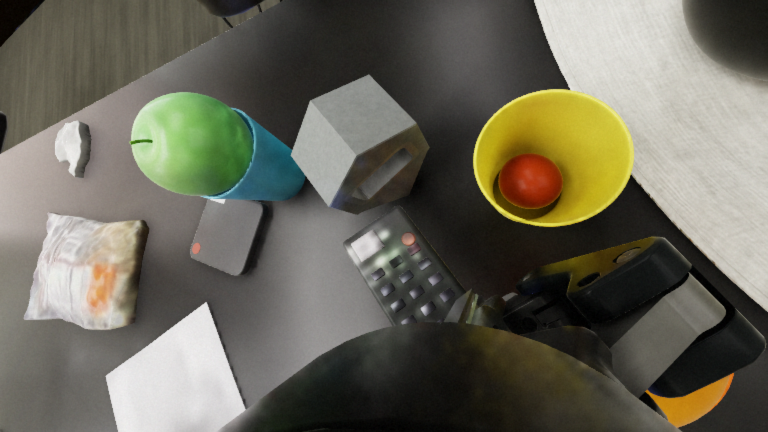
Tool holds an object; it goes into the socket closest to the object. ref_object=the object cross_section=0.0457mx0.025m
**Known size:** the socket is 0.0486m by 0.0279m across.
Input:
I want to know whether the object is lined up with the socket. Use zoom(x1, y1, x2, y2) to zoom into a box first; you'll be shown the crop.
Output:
zoom(290, 120, 520, 350)
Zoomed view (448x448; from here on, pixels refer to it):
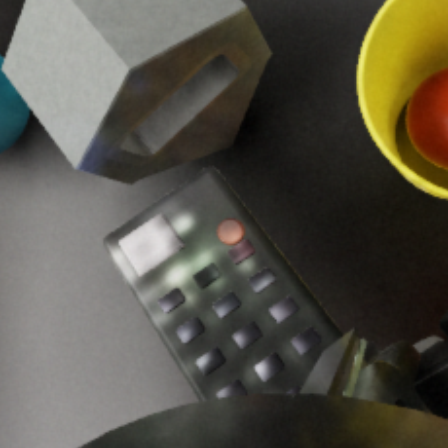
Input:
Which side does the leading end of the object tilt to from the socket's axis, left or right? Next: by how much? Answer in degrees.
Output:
right, 2.7°
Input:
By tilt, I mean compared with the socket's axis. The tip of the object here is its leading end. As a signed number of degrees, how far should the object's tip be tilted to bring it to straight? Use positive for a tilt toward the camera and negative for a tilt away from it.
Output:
+5.9°
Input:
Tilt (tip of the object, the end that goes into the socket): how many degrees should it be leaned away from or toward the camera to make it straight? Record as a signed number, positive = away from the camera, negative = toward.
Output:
-5.9°
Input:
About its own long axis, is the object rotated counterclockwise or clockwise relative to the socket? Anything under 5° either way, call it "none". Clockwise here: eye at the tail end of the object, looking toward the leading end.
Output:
clockwise
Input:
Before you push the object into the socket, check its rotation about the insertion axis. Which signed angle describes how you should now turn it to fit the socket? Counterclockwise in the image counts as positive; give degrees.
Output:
+14.2°
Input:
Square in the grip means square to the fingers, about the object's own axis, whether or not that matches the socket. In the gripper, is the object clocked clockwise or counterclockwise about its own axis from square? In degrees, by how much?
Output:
clockwise, 8.6°
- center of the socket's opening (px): (181, 108)
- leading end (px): (163, 208)
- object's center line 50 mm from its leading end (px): (249, 333)
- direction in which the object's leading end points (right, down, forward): [-0.54, -0.74, 0.40]
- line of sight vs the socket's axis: 66.3°
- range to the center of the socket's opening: 20.4 cm
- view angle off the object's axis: 67.4°
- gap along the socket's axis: 25.3 mm
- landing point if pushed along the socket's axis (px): (121, 155)
